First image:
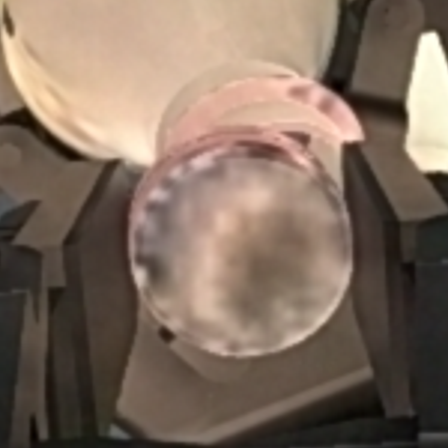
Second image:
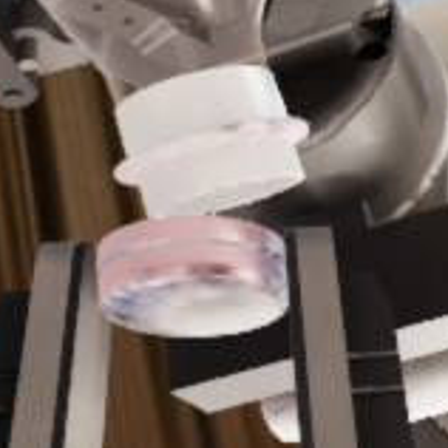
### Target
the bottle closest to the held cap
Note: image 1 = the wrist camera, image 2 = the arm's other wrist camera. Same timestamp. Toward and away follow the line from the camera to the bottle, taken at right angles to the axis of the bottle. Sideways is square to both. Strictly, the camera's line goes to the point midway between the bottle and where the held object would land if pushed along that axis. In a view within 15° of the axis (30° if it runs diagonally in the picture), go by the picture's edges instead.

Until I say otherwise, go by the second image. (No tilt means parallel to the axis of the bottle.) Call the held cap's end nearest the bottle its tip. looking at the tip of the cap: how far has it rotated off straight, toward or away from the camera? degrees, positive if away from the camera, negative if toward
+16.4°
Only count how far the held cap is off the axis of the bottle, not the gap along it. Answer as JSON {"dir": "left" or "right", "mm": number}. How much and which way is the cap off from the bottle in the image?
{"dir": "left", "mm": 7}
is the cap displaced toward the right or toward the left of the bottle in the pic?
toward the left
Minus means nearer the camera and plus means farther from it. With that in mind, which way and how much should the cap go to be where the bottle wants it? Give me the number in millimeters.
+1 mm
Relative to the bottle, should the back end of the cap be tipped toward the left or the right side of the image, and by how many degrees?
Toward the right side, 12.5 degrees
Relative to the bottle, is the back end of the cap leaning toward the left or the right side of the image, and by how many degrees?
Toward the left side, 12.5 degrees
